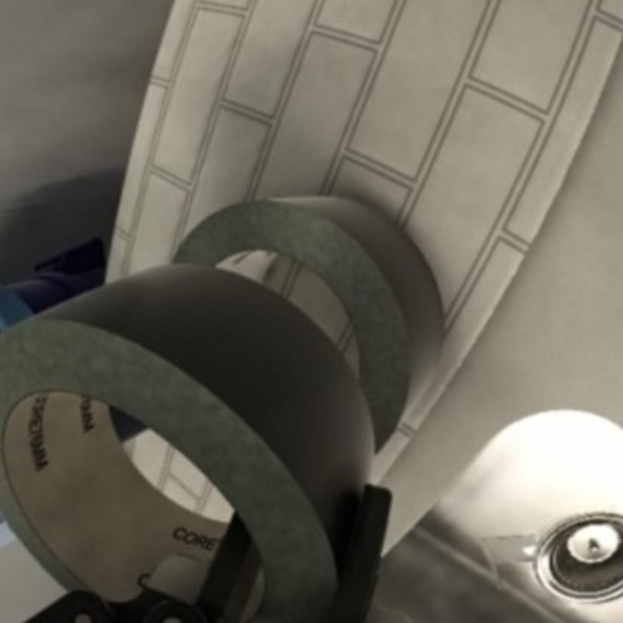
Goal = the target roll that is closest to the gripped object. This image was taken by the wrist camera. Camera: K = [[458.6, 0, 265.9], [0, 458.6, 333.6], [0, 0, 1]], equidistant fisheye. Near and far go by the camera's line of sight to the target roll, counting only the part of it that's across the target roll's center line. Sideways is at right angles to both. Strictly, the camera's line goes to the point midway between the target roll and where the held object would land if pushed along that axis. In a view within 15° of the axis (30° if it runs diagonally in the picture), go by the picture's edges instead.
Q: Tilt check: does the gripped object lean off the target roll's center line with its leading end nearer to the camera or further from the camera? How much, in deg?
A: 10° further

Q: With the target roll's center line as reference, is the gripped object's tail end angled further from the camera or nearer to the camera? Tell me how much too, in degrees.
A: 10° nearer

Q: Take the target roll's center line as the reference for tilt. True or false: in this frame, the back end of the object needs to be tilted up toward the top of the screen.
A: True

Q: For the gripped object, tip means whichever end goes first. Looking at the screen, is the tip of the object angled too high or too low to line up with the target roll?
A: Too high

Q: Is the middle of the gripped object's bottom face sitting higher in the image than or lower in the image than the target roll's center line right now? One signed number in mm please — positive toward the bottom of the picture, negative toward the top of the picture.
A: 13

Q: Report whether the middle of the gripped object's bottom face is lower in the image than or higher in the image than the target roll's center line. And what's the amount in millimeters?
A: 13 mm lower

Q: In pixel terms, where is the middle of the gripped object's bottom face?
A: (204,432)

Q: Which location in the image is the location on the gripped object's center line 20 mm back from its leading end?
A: (173,468)

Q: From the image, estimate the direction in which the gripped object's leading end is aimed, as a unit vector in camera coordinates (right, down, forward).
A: [0.34, -0.34, 0.87]

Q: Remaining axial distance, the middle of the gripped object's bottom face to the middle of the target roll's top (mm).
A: 41 mm

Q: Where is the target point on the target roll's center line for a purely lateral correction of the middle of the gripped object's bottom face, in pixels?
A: (190,392)

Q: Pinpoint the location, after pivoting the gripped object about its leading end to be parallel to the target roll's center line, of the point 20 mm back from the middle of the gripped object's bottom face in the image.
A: (160,461)

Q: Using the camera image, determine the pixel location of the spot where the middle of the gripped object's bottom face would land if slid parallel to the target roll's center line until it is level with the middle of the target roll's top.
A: (275,386)

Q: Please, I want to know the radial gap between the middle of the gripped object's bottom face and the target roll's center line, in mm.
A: 14
